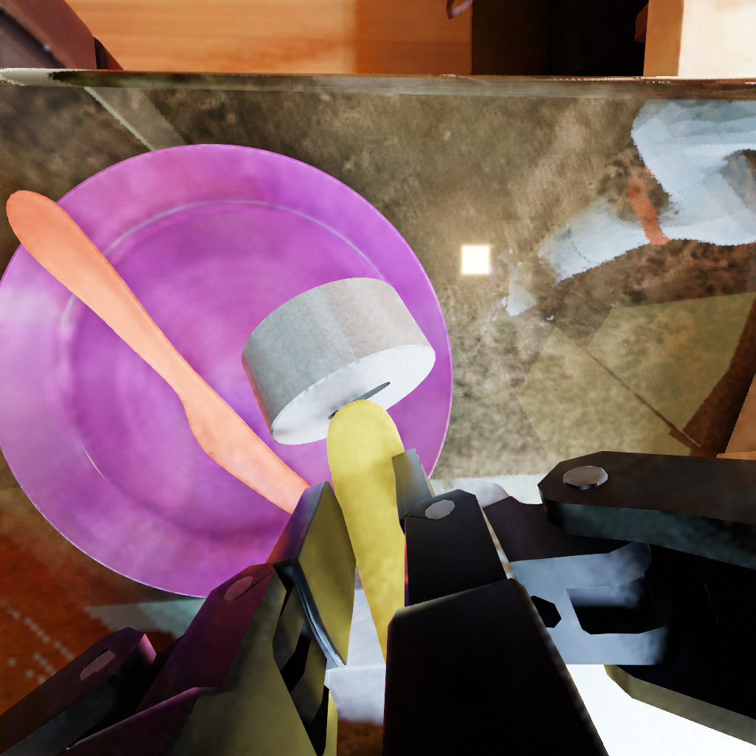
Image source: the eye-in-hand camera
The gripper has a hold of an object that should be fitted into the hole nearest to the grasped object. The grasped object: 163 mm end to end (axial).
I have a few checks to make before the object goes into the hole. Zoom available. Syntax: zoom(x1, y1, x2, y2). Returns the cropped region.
zoom(160, 360, 520, 720)
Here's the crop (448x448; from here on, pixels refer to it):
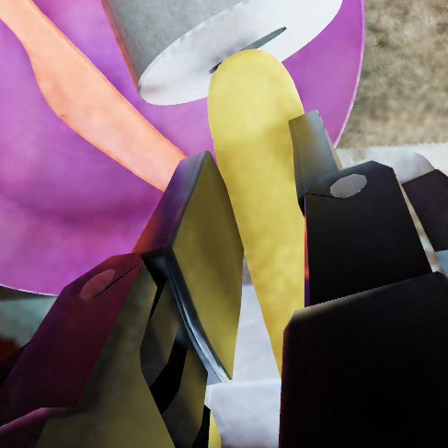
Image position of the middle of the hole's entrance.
(247,50)
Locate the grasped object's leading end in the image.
(238,52)
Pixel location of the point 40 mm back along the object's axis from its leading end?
(287,225)
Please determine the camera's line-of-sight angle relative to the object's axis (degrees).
71°
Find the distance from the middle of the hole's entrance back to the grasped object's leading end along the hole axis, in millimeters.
1.3 mm
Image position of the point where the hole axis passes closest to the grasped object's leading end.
(249,54)
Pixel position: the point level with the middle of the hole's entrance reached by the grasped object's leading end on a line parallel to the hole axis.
(235,48)
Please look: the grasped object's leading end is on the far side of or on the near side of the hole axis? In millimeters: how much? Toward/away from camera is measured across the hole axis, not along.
Near side, 6.1 mm
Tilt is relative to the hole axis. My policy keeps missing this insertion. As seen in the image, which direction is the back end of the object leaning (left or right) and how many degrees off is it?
Left, 11 degrees
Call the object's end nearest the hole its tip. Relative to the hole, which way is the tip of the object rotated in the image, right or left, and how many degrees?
Right, 11 degrees
